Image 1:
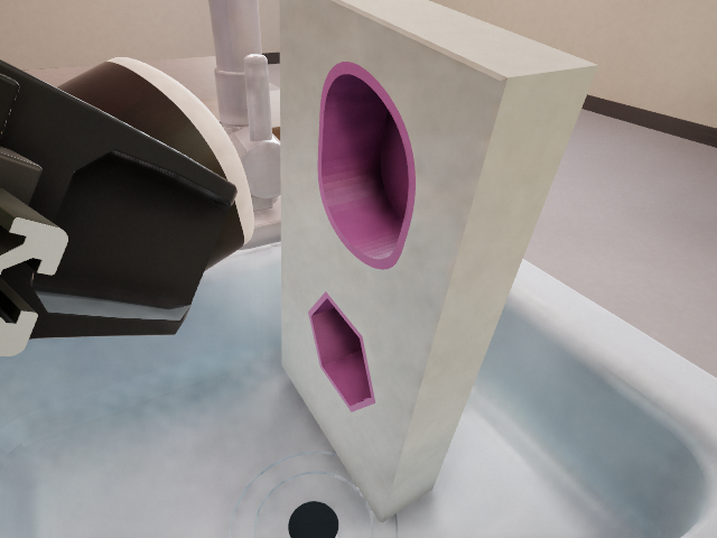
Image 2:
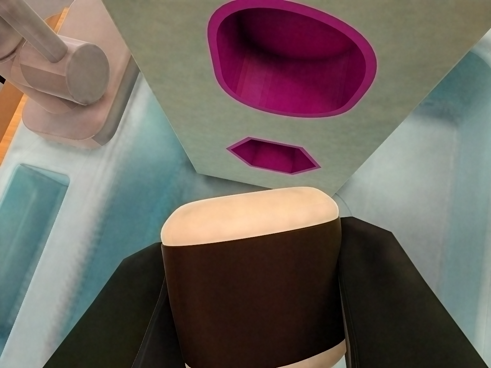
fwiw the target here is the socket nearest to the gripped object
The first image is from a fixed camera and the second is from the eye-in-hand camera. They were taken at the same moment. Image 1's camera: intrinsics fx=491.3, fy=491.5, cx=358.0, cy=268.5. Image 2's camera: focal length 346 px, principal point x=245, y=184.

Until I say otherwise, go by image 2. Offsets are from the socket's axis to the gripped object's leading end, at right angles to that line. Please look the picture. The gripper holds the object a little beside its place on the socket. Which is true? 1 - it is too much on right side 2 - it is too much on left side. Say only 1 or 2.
2
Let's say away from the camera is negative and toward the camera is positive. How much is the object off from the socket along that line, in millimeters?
+11.3 mm
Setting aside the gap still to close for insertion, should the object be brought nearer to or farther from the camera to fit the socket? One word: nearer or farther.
farther
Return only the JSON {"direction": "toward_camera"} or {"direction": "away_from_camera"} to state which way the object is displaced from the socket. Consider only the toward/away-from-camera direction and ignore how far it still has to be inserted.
{"direction": "toward_camera"}
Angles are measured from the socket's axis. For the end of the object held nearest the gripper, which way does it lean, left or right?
right
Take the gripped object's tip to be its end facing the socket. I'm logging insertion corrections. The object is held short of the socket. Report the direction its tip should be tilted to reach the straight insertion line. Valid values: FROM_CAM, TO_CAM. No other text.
FROM_CAM
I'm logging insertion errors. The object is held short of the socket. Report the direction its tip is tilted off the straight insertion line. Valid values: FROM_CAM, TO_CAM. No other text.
TO_CAM
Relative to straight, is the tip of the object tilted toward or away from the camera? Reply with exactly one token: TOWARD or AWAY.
TOWARD
